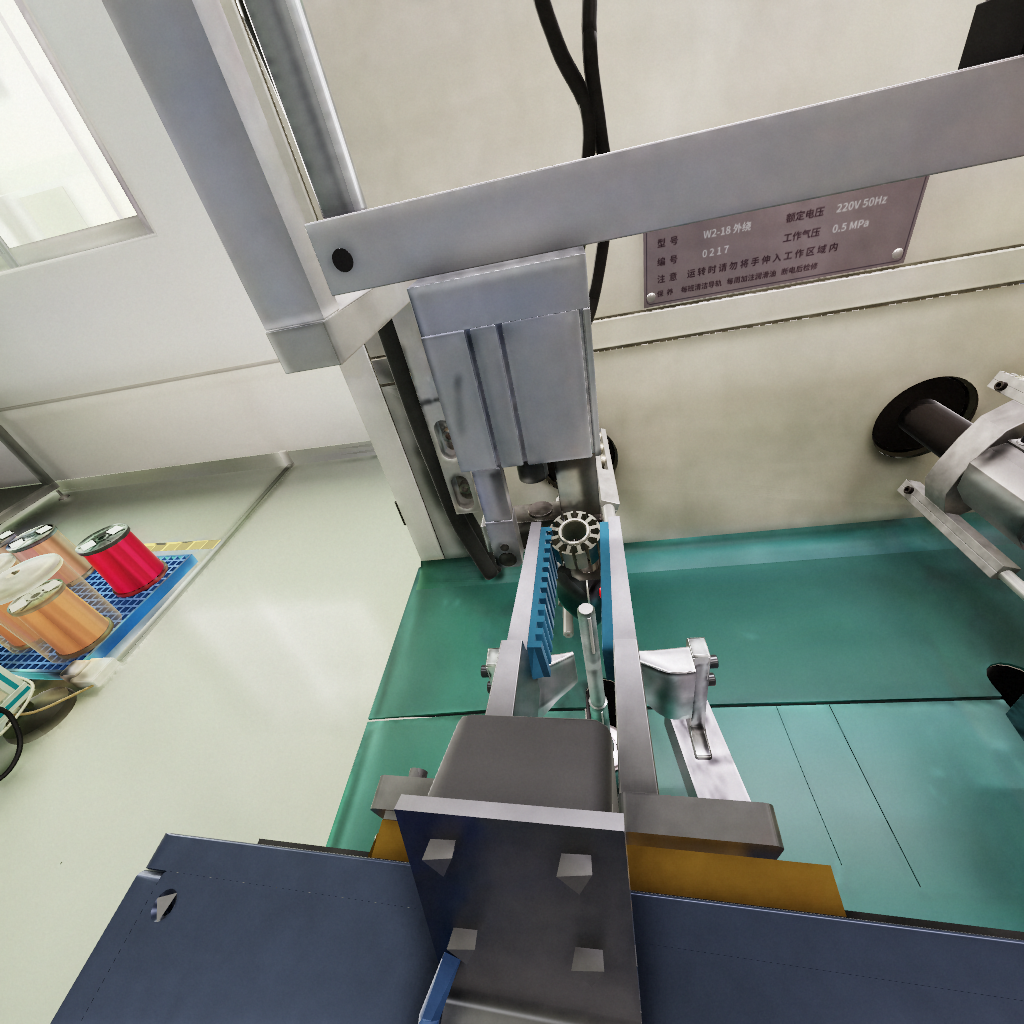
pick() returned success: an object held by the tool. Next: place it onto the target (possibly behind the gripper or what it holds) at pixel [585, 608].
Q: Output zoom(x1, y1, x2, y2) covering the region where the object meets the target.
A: zoom(470, 490, 650, 670)
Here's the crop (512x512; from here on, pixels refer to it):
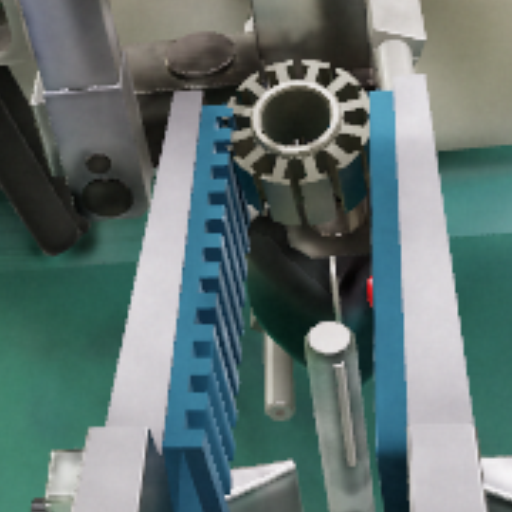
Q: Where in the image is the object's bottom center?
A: (306, 167)
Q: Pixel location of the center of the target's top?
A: (329, 337)
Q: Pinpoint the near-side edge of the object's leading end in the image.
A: (315, 229)
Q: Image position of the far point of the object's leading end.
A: (298, 110)
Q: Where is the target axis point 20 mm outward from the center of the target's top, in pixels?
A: (316, 240)
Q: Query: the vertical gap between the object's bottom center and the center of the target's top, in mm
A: 39 mm
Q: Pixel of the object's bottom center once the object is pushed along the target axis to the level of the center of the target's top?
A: (333, 369)
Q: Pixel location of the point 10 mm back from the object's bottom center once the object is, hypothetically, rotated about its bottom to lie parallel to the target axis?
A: (298, 105)
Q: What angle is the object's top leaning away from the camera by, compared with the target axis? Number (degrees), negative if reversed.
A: -15
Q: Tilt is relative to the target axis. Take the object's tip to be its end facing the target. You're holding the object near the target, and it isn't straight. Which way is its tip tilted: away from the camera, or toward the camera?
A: away
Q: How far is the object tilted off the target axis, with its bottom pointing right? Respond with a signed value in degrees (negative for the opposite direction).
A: +3
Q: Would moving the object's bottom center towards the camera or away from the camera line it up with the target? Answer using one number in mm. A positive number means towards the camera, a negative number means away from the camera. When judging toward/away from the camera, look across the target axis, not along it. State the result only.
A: -6
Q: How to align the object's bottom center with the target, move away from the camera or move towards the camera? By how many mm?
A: Away, 6 mm
